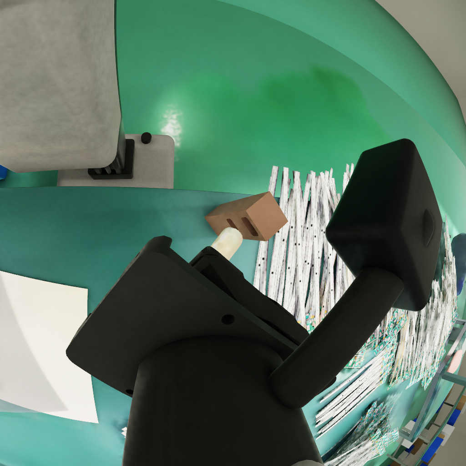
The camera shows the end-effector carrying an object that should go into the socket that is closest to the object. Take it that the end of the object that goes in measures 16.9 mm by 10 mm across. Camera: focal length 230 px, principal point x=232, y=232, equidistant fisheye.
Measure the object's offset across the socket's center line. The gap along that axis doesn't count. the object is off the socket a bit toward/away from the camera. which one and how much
toward, 3.7 mm
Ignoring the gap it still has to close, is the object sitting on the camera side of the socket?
Yes
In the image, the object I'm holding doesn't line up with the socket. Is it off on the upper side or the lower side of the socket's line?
upper
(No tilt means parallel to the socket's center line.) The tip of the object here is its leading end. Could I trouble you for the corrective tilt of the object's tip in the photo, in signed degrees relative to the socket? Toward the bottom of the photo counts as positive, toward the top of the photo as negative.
+11°
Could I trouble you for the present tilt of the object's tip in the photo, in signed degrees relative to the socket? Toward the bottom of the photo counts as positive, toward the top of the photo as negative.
-11°
